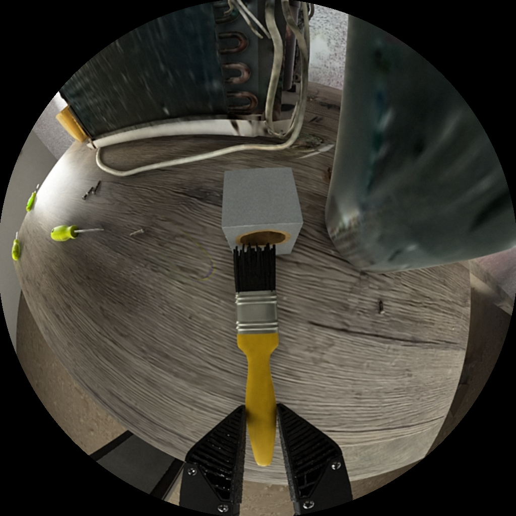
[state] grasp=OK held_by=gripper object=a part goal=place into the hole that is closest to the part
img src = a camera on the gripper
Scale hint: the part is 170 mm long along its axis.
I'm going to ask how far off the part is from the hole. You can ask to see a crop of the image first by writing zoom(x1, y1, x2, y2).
zoom(140, 200, 370, 430)
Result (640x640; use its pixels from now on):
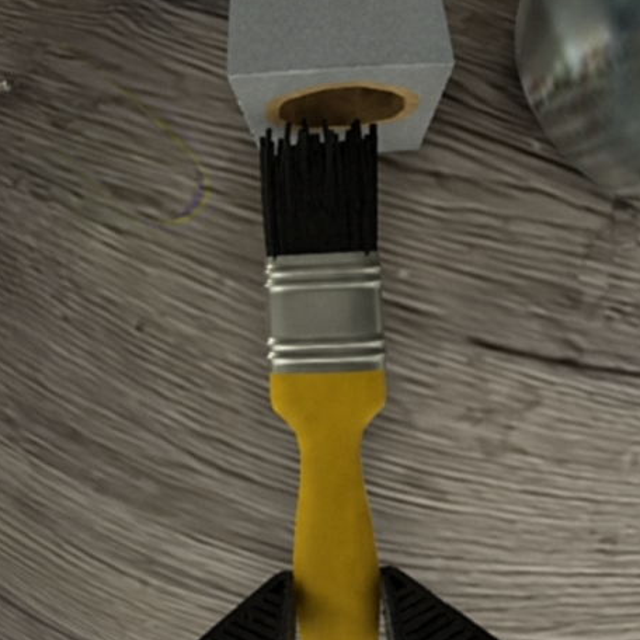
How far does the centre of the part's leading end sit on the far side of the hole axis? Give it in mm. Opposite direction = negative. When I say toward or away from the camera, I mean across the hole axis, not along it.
2
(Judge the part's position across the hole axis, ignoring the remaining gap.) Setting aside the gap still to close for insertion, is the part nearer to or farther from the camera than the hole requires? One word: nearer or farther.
farther
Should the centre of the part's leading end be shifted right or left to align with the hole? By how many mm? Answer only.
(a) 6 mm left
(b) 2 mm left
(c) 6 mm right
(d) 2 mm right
c
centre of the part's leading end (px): x=316, y=128
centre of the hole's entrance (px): x=341, y=108
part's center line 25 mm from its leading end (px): x=320, y=230
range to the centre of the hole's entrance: 12.1 cm
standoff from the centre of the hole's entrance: 4 mm
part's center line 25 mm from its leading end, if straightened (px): x=322, y=230
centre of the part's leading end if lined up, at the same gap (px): x=342, y=123
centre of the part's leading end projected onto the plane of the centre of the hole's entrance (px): x=316, y=113
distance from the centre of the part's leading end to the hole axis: 7 mm
